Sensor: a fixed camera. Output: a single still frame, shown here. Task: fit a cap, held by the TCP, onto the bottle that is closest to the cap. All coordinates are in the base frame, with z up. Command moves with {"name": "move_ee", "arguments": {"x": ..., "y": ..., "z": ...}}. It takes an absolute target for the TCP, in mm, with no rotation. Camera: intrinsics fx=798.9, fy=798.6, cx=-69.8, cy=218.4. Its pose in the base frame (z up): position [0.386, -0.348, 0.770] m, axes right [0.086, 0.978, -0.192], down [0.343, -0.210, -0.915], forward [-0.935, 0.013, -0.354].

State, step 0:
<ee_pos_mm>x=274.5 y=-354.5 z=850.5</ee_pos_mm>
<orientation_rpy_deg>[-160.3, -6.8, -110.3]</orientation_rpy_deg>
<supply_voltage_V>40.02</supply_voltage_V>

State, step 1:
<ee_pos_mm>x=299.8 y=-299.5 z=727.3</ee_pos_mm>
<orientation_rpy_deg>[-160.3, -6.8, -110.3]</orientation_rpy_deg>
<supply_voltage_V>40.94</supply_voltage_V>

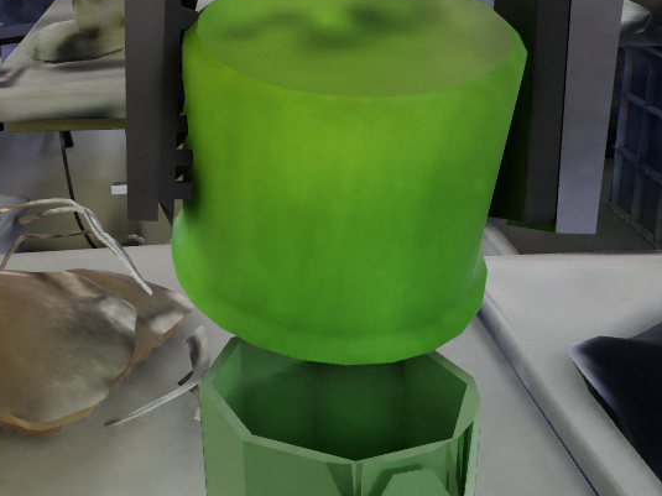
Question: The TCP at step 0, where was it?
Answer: x=274.5 y=-354.5 z=850.5
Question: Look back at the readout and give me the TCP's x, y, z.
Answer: x=299.8 y=-299.5 z=727.3
